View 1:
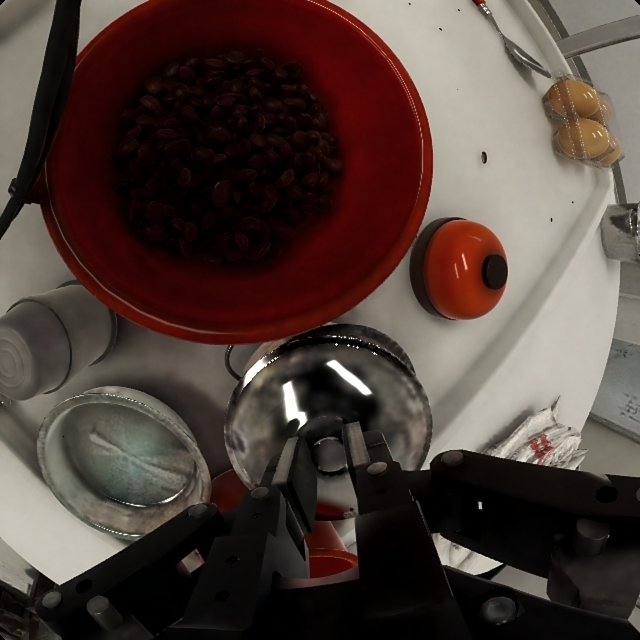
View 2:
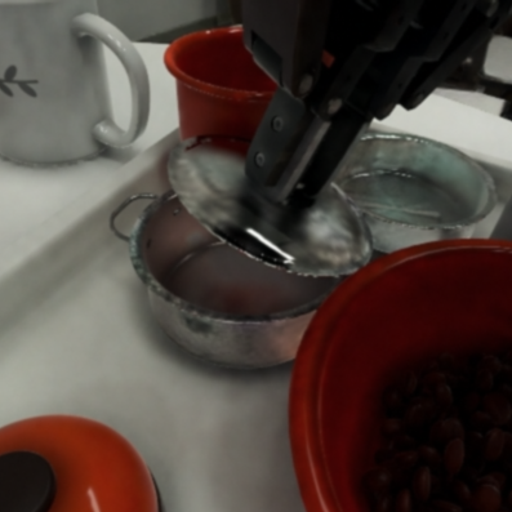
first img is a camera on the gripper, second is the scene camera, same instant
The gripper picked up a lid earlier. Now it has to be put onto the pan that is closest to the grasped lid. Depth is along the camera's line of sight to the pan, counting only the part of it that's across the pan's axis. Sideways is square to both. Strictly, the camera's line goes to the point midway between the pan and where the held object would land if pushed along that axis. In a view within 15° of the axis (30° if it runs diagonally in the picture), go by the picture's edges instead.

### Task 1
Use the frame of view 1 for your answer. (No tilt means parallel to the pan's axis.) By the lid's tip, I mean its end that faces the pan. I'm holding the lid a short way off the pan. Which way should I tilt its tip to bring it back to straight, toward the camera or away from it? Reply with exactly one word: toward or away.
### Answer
toward
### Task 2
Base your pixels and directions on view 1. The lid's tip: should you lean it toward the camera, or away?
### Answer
toward
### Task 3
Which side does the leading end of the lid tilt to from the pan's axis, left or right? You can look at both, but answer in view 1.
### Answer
Right
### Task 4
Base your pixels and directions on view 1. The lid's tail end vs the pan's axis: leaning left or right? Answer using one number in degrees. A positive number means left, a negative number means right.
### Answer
12.8
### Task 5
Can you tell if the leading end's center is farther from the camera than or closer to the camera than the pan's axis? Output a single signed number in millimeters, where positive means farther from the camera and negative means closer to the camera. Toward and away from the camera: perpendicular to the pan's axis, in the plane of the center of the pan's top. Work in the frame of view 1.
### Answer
-9
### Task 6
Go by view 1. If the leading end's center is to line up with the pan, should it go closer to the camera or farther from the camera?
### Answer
Farther
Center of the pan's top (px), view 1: [336, 423]
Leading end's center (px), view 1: [329, 440]
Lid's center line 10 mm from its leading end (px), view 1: [330, 452]
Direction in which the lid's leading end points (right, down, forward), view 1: [-0.01, -0.08, 1.00]
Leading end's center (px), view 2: [276, 199]
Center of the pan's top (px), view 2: [248, 236]
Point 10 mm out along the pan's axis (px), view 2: [248, 217]
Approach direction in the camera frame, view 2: [-0.09, 0.72, 0.69]
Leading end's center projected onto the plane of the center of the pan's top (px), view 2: [274, 234]
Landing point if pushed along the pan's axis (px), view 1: [315, 421]
